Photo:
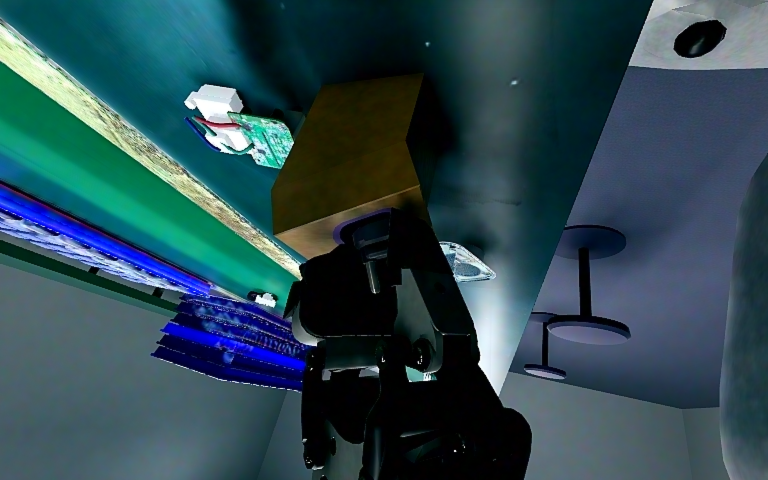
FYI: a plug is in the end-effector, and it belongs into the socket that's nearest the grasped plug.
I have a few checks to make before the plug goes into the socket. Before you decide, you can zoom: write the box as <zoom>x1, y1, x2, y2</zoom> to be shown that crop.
<zoom>290, 140, 460, 310</zoom>
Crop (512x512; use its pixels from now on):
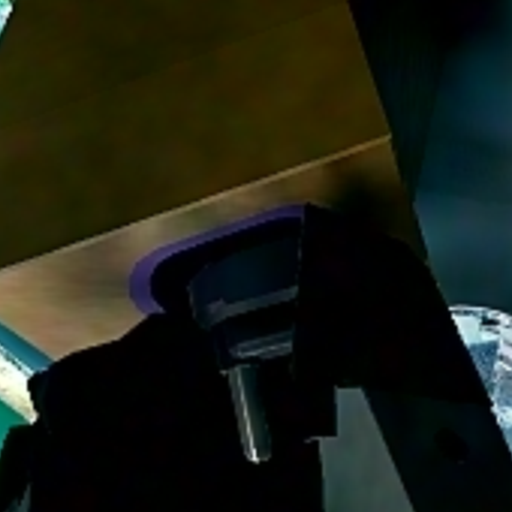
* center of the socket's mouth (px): (250, 273)
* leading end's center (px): (281, 263)
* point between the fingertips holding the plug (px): (284, 269)
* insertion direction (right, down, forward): [-0.21, -0.87, 0.45]
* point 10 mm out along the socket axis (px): (262, 329)
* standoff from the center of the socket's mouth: 3.8 mm
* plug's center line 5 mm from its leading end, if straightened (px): (288, 292)

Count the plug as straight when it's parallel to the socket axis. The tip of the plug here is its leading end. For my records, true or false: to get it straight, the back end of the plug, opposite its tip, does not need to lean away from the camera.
True

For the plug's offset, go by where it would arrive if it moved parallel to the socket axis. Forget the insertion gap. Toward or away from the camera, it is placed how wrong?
Too much toward the camera

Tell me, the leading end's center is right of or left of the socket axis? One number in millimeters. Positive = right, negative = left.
5.1

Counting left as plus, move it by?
5.1 mm
